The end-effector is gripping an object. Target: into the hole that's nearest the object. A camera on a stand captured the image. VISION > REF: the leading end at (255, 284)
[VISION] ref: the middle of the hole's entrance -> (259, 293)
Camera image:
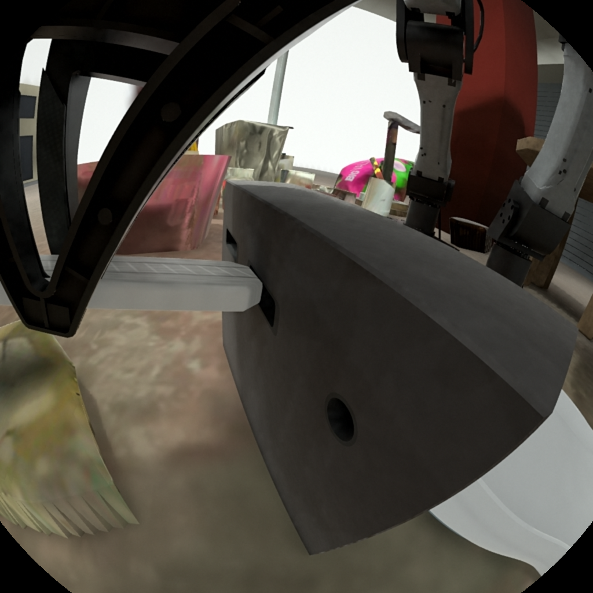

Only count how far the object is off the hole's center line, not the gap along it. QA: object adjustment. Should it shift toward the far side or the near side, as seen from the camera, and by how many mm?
Near side, 2 mm
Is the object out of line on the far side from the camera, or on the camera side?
On the far side from the camera, 2 mm.
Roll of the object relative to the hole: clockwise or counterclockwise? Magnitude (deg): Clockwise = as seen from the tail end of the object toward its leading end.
Counterclockwise, 6 degrees
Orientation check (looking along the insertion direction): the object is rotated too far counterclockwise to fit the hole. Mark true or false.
True
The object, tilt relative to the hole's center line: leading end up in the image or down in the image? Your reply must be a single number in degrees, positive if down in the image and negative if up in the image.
7
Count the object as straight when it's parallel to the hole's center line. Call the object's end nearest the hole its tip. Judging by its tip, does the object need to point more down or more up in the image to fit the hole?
up
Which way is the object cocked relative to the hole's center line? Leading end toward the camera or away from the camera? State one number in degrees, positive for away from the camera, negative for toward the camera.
2
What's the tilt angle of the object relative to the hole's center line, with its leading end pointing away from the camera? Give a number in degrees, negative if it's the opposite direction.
2
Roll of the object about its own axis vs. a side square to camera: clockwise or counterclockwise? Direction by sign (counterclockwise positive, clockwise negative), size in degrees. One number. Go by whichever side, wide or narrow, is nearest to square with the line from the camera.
-20
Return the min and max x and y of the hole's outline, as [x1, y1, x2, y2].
[248, 263, 276, 330]
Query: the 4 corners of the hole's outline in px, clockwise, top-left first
(249, 263), (276, 303), (273, 330), (248, 285)
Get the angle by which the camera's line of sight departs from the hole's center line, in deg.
73 degrees
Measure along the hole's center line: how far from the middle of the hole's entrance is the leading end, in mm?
1 mm
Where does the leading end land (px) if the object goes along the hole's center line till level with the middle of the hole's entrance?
(257, 284)
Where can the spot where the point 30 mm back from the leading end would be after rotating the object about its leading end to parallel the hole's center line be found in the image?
(139, 294)
